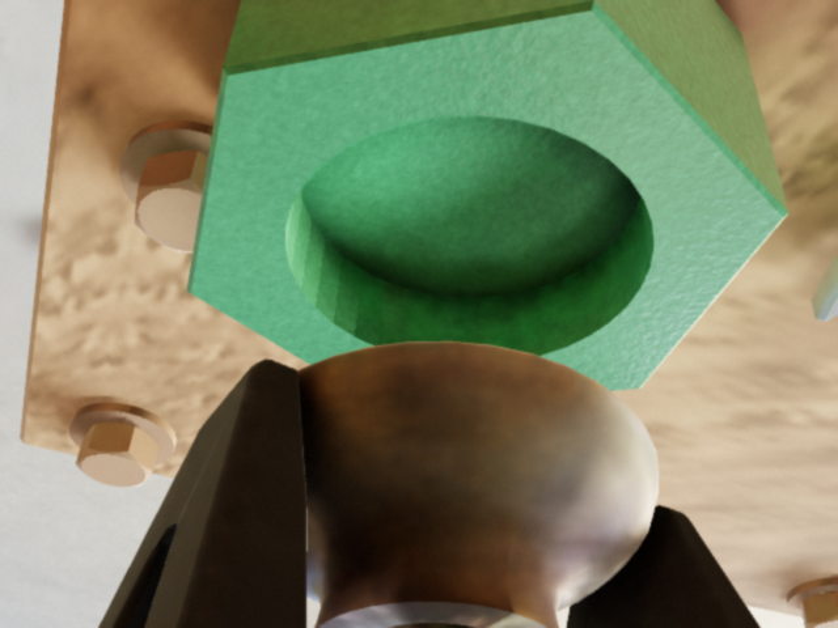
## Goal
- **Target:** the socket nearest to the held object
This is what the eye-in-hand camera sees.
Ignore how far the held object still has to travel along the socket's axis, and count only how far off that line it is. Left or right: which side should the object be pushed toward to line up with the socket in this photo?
right

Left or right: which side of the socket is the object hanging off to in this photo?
left

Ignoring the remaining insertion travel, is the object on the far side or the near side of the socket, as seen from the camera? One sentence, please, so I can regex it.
It is on the near side.
